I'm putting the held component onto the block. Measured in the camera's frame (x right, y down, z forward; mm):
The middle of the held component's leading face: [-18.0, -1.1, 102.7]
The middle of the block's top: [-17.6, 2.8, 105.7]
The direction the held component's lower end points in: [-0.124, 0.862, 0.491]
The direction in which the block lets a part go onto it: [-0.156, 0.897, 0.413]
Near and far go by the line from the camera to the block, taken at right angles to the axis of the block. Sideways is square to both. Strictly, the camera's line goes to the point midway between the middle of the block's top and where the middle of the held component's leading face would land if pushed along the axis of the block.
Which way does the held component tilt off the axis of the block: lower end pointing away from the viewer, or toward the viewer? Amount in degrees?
5 deg away
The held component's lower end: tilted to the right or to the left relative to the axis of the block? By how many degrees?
2 deg right
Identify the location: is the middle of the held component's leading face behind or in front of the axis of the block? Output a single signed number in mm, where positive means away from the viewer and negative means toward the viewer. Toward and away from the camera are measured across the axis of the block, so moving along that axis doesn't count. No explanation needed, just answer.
-0.9
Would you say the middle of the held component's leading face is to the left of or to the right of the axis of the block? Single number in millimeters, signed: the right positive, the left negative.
-1.3
